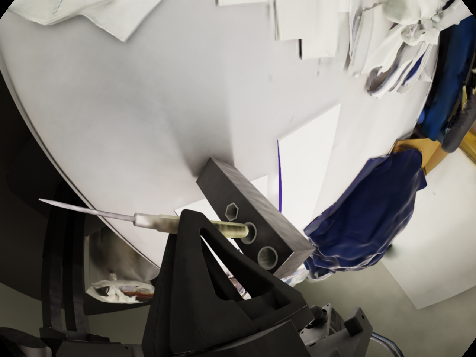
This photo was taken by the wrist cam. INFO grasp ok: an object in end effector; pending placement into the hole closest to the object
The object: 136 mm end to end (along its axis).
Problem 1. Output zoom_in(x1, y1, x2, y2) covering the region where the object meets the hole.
zoom_in(190, 170, 290, 270)
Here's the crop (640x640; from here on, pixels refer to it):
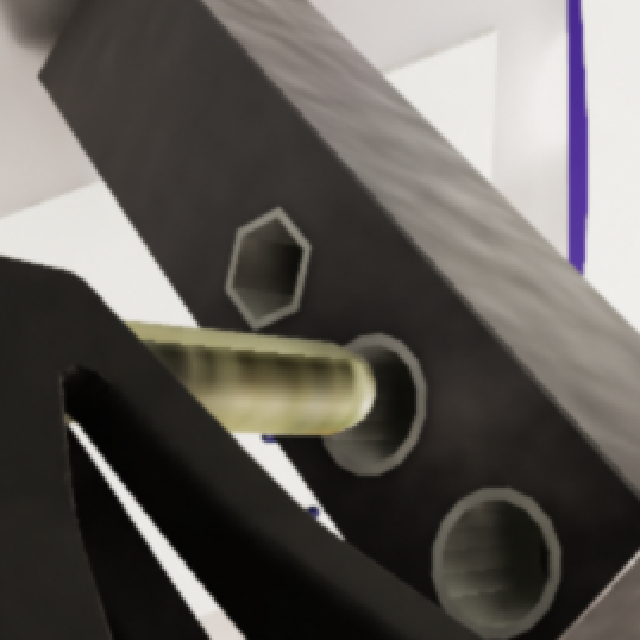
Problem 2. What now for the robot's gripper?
Tilt the object's back end 2.9 degrees farther from the camera, pivoting on its leading end. Shift the object 1.6 mm down in the image and 2.2 mm farther from the camera. Then slide it straight in.
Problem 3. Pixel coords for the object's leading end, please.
(353, 390)
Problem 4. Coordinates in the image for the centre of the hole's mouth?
(369, 404)
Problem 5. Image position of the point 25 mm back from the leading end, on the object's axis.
(204, 381)
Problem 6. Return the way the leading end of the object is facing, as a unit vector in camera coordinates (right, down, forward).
[0.66, 0.24, 0.71]
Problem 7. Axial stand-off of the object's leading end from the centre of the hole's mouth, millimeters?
5.7 mm
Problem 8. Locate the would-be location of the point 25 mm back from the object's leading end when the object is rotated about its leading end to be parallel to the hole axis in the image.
(197, 378)
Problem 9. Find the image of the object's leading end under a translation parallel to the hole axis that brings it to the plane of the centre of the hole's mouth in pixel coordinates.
(383, 392)
